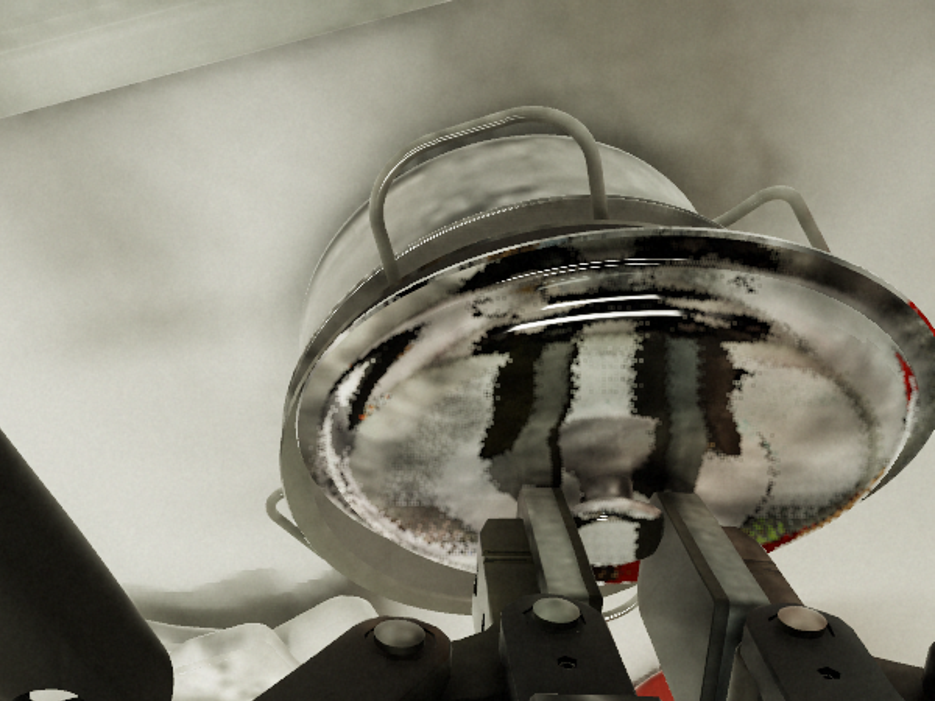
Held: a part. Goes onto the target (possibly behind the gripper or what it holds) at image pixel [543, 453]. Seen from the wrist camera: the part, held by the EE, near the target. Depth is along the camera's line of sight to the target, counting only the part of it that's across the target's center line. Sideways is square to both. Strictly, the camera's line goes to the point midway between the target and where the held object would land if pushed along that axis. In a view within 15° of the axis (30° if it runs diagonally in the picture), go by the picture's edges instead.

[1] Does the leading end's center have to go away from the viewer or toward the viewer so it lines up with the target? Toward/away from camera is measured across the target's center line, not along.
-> away
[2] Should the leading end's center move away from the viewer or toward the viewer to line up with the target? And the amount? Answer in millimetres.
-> away, 22 mm
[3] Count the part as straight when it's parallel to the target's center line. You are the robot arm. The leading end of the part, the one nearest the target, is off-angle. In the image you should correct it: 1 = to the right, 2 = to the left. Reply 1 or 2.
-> 2
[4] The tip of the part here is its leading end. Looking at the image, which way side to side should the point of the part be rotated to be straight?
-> Left
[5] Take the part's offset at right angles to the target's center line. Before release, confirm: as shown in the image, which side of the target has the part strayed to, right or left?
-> Right
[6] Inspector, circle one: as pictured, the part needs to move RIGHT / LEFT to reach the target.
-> Left
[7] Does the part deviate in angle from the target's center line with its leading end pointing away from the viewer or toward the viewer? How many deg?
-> toward, 11.3°
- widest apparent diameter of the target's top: 545 px
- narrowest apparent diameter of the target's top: 375 px
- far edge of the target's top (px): [601, 600]
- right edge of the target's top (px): [813, 359]
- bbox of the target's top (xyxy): [278, 220, 812, 614]
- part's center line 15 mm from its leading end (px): [609, 523]
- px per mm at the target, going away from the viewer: 3.6
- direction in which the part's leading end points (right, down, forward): [0.05, -0.85, 0.52]
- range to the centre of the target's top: 20.2 cm
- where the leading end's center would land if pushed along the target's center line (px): [567, 353]
